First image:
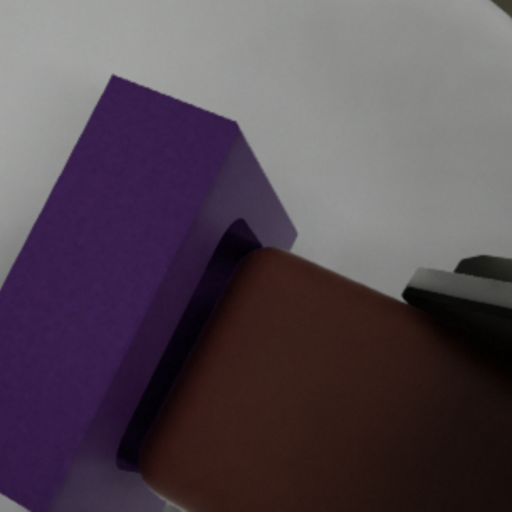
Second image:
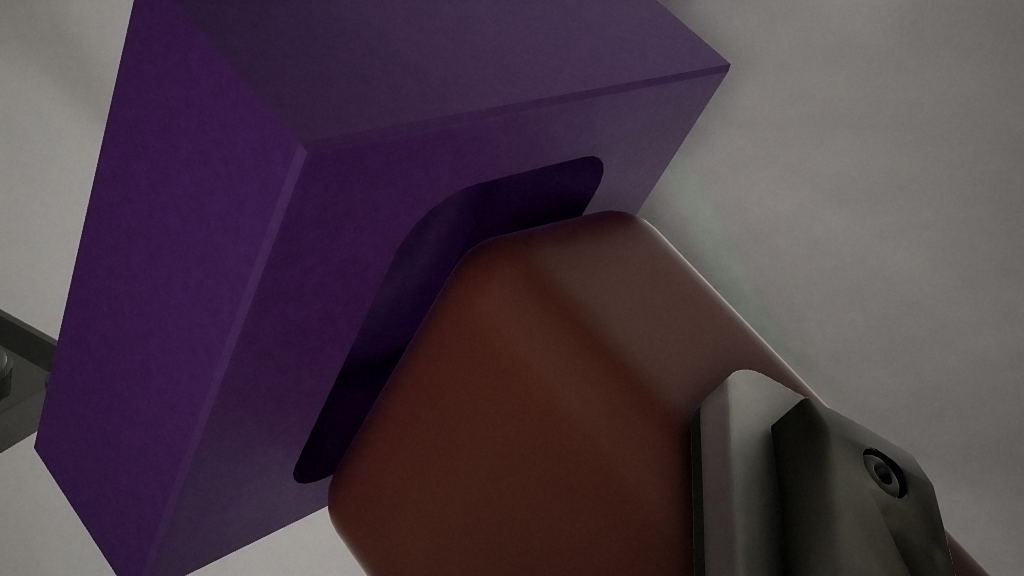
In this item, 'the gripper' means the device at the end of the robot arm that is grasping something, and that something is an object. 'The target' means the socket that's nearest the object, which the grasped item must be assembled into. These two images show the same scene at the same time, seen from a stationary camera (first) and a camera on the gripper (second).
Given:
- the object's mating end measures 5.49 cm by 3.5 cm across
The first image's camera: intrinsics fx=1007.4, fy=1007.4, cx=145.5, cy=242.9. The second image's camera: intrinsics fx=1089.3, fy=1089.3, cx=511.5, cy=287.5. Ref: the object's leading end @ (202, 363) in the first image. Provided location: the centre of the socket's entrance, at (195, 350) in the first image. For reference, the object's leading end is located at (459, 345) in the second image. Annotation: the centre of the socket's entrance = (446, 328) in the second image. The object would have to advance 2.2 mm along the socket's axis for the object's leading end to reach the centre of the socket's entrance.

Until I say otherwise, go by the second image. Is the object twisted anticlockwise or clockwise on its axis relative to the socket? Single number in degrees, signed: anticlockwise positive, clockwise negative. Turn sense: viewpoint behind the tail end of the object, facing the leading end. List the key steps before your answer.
Across its leading end, its midline runs from (392, 452) to (540, 215)
Matched to the socket, that would run from (397, 450) to (535, 217)
So it's rolled about 3° clockwise
=> -3
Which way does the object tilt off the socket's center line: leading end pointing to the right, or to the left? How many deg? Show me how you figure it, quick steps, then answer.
Leading end at (459, 345)
30 mm back along its center line: (603, 519)
If it were straight, that would be at (608, 515)
The difference has a component of 6.5 px to the left
At about 8.08 px/mm, that's 6.5 / 8.08 = 0.8 mm
Its tail end leans asin(0.8 / 30) = 2° that way, so its leading end points to the right
=> 2° right
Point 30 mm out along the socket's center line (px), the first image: (325, 414)
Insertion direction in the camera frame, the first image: [-0.85, -0.38, 0.37]
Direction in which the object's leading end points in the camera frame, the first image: [-0.83, -0.39, 0.40]
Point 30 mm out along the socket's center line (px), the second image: (595, 498)
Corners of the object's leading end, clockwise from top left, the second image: (460, 234), (609, 199), (458, 424), (316, 483)
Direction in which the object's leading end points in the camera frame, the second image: [-0.61, -0.70, 0.36]
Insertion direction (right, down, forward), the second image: [-0.63, -0.68, 0.36]
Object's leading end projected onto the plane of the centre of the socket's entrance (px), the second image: (449, 333)
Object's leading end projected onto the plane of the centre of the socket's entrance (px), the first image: (193, 359)
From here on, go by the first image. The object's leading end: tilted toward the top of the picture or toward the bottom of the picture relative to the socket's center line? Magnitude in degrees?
1° up
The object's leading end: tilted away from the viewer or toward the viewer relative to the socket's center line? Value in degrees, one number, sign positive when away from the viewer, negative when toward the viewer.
+1
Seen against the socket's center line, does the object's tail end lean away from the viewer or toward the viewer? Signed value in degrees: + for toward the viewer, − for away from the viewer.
+1
